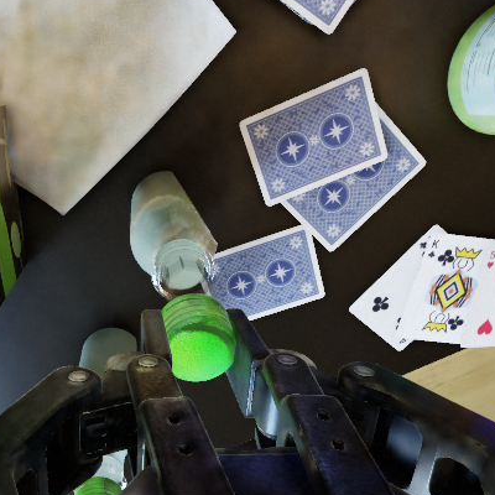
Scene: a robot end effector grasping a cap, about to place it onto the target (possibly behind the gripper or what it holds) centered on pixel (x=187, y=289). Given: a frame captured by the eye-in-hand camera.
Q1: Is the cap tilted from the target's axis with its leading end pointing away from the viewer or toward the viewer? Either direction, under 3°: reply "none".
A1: Toward

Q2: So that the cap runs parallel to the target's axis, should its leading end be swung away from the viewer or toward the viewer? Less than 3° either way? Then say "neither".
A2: Away
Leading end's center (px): (192, 322)
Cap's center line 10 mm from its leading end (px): (196, 340)
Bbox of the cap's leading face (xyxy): [156, 292, 227, 351]
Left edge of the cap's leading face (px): (157, 331)
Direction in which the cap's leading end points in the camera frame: [-0.06, -0.51, 0.86]
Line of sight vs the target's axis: 23°
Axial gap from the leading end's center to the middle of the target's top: 26.0 mm
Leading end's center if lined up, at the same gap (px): (195, 317)
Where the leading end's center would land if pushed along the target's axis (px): (185, 294)
